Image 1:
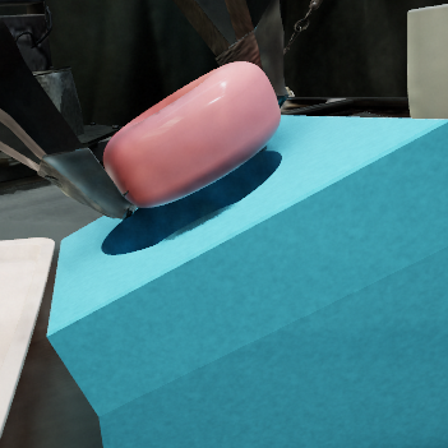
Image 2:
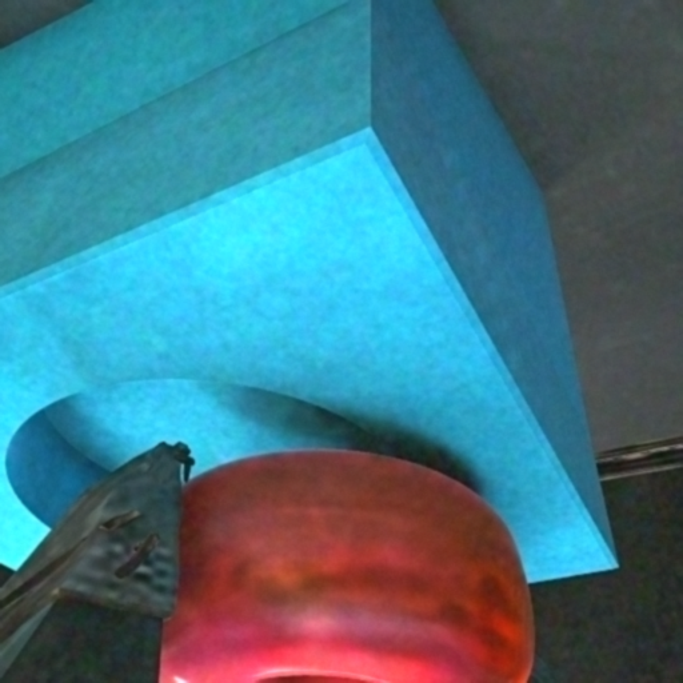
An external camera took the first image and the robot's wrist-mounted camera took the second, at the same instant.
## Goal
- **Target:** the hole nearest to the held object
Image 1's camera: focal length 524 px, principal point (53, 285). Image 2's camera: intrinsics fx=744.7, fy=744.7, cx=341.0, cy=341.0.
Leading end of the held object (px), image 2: (331, 531)
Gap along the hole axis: 2.9 mm
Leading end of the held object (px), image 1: (205, 170)
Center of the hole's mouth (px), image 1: (185, 202)
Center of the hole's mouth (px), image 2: (213, 500)
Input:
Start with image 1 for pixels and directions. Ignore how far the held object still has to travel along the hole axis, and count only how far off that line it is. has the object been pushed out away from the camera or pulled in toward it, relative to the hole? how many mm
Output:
pushed out away from the camera, 15.9 mm
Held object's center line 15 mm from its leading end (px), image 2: (326, 626)
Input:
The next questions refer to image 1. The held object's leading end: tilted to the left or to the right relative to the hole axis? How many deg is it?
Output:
1° right
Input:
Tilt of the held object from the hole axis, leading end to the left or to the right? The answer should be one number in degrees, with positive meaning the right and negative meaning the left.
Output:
1
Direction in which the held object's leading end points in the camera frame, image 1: [0.54, 0.81, 0.24]
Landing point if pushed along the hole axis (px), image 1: (208, 177)
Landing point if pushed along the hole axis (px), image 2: (331, 515)
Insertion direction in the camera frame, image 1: [0.52, 0.82, 0.25]
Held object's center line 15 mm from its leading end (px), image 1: (184, 131)
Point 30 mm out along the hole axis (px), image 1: (141, 119)
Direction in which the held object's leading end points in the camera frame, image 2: [0.04, -0.74, 0.67]
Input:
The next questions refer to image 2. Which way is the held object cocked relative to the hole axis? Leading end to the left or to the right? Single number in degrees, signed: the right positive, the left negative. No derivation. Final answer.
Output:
1
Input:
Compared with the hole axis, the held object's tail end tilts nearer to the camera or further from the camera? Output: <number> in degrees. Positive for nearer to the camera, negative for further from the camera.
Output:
1
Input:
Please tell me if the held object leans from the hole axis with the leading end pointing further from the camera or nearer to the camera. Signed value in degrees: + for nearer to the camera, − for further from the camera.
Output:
-1
